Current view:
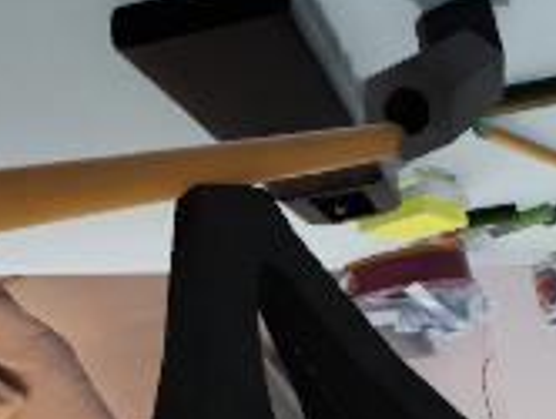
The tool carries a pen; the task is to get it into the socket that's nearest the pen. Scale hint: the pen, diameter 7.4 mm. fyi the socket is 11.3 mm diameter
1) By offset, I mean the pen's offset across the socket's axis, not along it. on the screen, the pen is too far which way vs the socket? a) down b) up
a
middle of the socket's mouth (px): (406, 111)
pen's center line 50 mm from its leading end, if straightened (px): (270, 227)

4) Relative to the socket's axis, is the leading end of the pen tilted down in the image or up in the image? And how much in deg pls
down, 10°

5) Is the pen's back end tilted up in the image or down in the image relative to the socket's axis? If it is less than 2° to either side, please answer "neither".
up
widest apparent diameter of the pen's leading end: 36 px
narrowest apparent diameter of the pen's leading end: 30 px
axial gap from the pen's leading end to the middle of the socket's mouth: 10.6 mm
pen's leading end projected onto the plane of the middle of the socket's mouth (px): (412, 126)
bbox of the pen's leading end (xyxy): [379, 122, 409, 157]

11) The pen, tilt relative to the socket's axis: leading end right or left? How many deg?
right, 8°

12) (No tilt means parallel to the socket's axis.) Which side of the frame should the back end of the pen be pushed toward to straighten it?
Right
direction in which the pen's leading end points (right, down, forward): [0.55, 0.06, 0.83]
